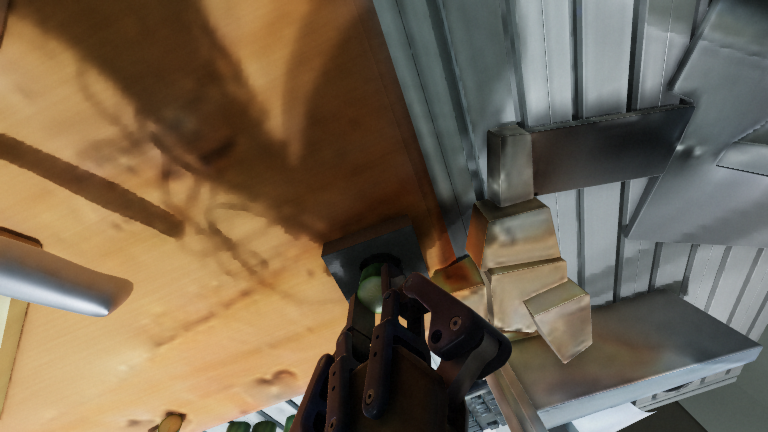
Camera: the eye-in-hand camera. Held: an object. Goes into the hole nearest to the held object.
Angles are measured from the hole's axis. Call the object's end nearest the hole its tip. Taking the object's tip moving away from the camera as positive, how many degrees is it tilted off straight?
10.7°

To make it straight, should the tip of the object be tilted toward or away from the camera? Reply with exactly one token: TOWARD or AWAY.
TOWARD

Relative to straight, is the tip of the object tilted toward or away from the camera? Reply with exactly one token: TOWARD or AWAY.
AWAY

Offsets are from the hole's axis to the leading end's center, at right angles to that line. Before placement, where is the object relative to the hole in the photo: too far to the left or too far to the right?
It's too far to the left.

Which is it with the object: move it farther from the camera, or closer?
Move it closer to the camera, 5 mm.

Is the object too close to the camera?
No.

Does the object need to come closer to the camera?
Yes.

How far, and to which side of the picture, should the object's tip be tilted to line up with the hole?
8.1° to the left
